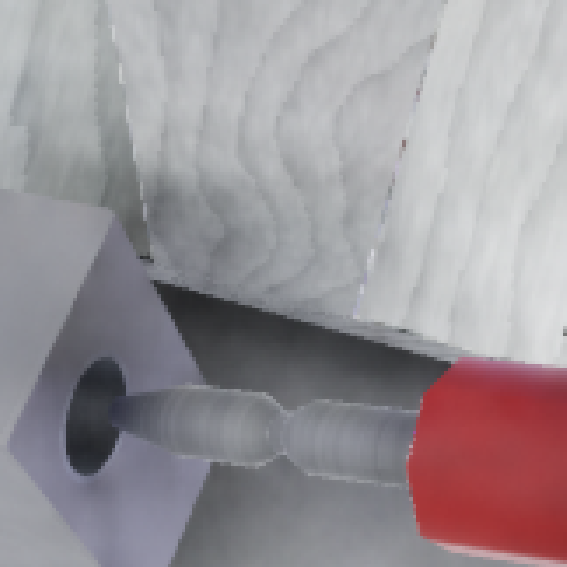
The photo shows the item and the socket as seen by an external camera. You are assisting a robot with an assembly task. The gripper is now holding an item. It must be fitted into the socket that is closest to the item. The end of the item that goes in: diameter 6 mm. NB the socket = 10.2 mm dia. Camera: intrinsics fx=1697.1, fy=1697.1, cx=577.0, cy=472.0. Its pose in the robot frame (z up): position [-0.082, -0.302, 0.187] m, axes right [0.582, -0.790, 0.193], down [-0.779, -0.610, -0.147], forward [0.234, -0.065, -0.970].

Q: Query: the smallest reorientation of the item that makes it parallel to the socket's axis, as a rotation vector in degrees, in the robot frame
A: [13, 5, -1]
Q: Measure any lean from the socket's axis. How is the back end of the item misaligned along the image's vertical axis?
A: Tilted up
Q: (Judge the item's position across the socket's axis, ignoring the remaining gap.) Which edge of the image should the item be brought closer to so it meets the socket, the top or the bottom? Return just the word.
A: bottom
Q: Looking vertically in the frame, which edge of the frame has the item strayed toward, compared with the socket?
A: The top edge
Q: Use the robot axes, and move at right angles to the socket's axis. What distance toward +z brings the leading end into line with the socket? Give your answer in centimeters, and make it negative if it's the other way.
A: 0.0
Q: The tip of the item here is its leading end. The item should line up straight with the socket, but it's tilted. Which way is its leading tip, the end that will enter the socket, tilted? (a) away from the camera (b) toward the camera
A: a
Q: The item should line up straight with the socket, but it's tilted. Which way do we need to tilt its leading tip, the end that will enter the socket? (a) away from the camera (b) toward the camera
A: b
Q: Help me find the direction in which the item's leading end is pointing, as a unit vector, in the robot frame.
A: [-0.34, 0.76, -0.55]
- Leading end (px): (117, 411)
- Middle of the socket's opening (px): (96, 416)
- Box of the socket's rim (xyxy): [65, 357, 126, 475]
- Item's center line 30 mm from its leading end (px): (429, 451)
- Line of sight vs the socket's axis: 63 degrees
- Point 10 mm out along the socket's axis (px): (206, 440)
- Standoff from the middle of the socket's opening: 0.2 cm
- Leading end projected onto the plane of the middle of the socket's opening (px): (98, 407)
